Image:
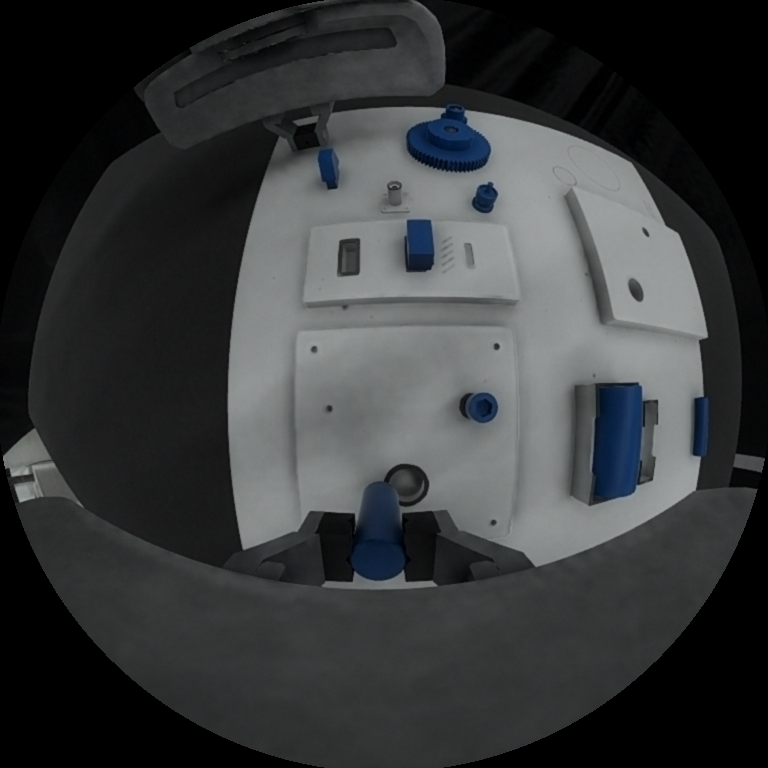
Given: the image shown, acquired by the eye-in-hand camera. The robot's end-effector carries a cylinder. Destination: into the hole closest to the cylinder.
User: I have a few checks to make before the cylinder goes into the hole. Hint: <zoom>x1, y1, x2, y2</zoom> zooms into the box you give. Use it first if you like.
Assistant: <zoom>300, 420, 460, 580</zoom>
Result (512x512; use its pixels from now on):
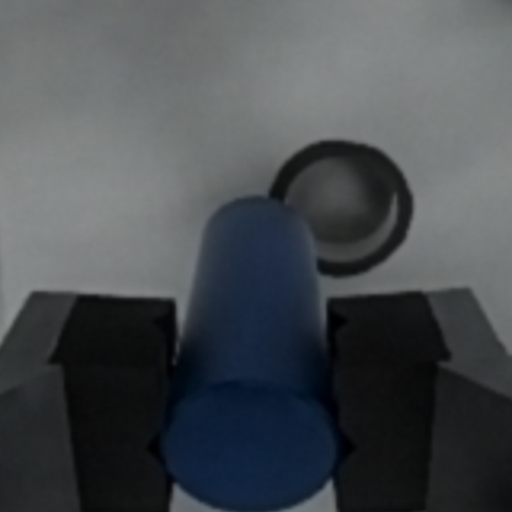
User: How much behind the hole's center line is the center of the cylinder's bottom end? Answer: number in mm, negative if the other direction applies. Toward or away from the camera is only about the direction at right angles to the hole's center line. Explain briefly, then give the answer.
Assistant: Leading end at [256, 247], hole at [340, 210]
Gap along the axis ≈ 8.7 mm
Pushed straight in, it lands at [261, 227]
Its miss has a component of 23.9 px away from the viewer
Scale that way ≈ 6.15 px/mm
Offset = 23.9 / 6.15 = 3.9 mm
Answer: 3.9
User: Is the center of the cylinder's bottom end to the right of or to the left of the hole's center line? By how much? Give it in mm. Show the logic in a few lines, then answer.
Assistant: Leading end at [256, 247], hole at [340, 210]
Gap along the axis ≈ 8.7 mm
Pushed straight in, it lands at [261, 227]
Its miss has a component of 77.2 px to the left
Scale that way ≈ 6.65 px/mm
Offset = 77.2 / 6.65 = 11.6 mm
Answer: 11.6 mm left
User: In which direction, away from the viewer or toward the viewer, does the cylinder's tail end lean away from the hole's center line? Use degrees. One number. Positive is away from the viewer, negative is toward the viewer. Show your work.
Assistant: Leading end at [256, 247]
30 mm back along its center line: [253, 346]
If it were straight, that would be at [235, 339]
The difference has a component of 5.7 px away from the viewer
At about 7.83 px/mm, that's 5.7 / 7.83 = 0.7 mm
Its tail end leans asin(0.7 / 30) = 1° that way, so its leading end points toward the viewer
Answer: 1
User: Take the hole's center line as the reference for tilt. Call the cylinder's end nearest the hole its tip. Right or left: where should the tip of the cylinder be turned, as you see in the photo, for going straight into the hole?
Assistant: right
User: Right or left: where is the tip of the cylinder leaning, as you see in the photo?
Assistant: left
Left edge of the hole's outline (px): [283, 205]
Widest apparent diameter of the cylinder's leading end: 113 px
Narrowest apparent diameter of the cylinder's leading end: 101 px
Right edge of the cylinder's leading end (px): [313, 250]
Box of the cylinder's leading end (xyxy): [200, 195, 313, 296]
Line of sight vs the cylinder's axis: 22 deg
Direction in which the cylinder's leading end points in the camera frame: [0.00, 0.04, 1.00]
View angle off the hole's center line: 18 deg
